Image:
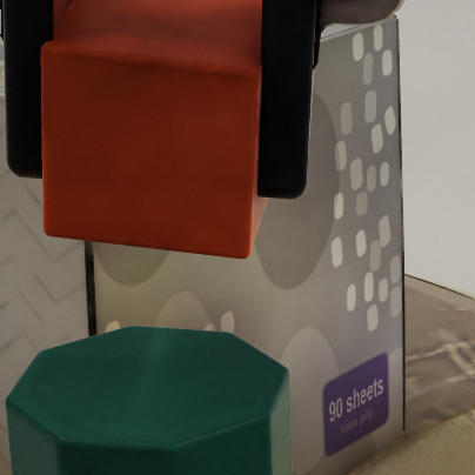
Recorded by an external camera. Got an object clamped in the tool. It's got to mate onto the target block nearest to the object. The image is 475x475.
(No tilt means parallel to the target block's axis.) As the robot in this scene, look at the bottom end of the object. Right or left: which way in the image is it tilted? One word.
left

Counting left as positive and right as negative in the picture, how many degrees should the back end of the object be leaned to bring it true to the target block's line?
3°

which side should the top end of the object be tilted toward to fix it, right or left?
left

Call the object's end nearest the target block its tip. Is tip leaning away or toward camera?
away

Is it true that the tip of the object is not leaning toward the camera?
Yes

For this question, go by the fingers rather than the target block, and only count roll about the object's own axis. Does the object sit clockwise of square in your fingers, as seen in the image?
Yes

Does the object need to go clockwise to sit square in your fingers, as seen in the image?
No

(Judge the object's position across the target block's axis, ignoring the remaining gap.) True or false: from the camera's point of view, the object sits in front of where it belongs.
False

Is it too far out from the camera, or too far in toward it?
Too far out from the camera, 11.9 mm.

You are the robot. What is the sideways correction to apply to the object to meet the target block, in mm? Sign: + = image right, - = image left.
-3.3 mm
